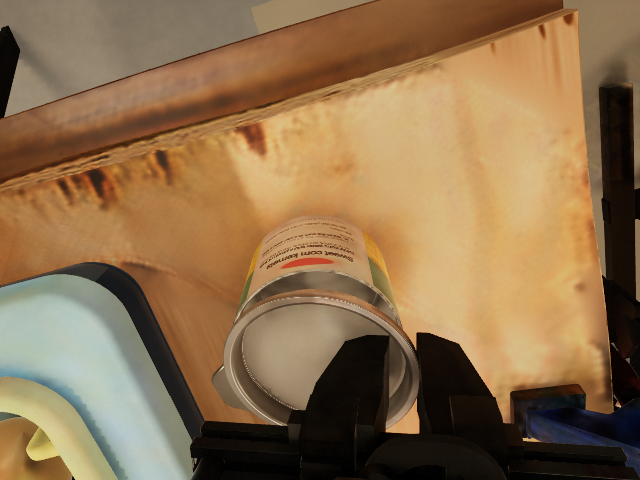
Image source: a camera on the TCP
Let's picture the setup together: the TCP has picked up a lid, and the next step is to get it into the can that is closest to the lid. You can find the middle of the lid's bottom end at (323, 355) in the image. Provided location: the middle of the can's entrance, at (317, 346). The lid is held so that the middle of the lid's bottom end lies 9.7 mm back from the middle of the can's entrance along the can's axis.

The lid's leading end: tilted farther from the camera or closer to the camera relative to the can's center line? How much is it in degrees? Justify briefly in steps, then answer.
If it were straight, the lid would be seen about 35° from end-on
It's seen about 44° from end-on
Its tail end leans 44 - 35 = 9° farther from the camera, so its leading end points closer to the camera
Answer: Closer, 9°
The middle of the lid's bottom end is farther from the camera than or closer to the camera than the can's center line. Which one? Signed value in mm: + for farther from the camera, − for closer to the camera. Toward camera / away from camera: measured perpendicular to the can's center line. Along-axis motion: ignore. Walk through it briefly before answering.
Leading end at (323, 355), can at (317, 346)
Gap along the axis ≈ 9.7 mm
Pushed straight in, it lands at (323, 339)
Its miss has a component of 7.7 px closer to the camera
Scale that way ≈ 2.47 px/mm
Offset = 7.7 / 2.47 = 3.1 mm
Answer: -3.1
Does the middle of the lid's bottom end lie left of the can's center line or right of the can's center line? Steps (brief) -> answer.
Leading end at (323, 355), can at (317, 346)
Gap along the axis ≈ 9.7 mm
Pushed straight in, it lands at (323, 339)
Its miss has a component of 5.6 px right
Scale that way ≈ 2.9 px/mm
Offset = 5.6 / 2.9 = 1.9 mm
Answer: Right
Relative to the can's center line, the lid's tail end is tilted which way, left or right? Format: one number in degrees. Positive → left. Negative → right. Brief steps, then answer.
Leading end at (323, 355)
10 mm back along its center line: (318, 378)
If it were straight, that would be at (323, 374)
The difference has a component of 4.6 px left
At about 3.24 px/mm, that's 4.6 / 3.24 = 1.4 mm
Its tail end leans asin(1.4 / 10) = 8° that way, so its leading end points right
Answer: 8
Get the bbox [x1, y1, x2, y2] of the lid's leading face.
[241, 288, 408, 413]
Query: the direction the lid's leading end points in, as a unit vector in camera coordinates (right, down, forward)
[0.14, -0.51, 0.85]
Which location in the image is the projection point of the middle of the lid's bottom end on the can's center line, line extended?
(317, 363)
